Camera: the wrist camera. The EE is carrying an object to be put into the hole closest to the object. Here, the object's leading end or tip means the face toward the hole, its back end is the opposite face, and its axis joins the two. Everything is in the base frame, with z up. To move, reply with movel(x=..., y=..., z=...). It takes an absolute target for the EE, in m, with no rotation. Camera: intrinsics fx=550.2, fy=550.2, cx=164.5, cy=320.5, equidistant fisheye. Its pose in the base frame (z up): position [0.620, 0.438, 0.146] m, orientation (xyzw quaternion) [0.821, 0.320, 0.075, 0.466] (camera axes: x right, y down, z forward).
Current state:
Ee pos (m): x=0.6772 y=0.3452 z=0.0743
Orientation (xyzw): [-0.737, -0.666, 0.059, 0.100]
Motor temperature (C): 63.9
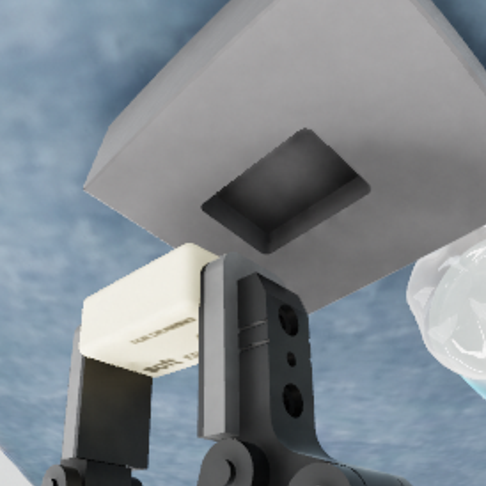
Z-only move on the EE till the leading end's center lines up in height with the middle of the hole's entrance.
movel(x=0.6772, y=0.3452, z=0.0419)
